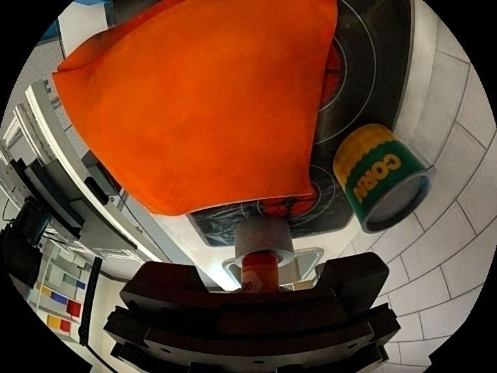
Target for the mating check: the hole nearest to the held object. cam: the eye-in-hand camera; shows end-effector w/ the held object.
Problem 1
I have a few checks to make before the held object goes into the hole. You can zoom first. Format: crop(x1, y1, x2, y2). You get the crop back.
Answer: crop(220, 230, 320, 330)
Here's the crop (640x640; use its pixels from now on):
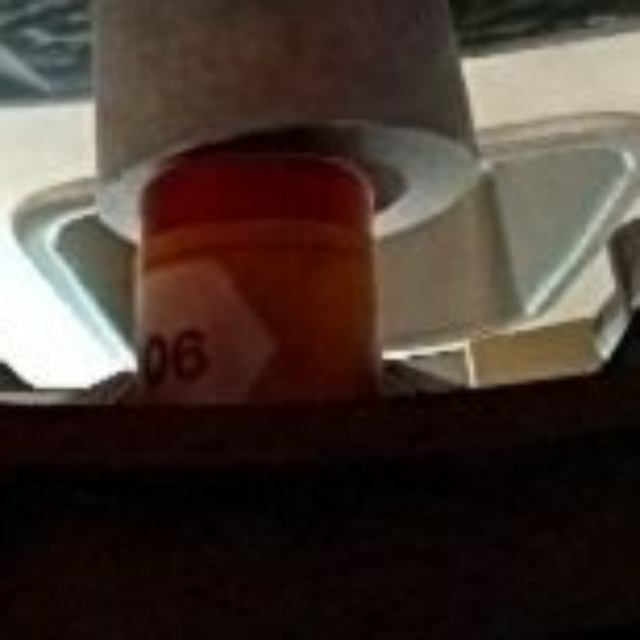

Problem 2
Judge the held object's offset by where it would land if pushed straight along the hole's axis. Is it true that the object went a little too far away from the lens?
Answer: No

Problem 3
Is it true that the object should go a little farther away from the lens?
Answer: Yes

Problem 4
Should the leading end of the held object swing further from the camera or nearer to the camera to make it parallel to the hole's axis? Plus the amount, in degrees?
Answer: 1° further

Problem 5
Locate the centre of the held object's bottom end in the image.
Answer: [254, 186]

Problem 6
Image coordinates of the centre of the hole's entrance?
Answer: [291, 201]

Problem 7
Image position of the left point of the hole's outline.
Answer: [173, 213]

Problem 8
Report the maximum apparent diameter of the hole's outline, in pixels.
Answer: 236

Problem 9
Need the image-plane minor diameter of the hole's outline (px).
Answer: 77

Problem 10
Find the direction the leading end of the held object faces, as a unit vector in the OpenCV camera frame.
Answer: [0.00, -0.73, 0.68]
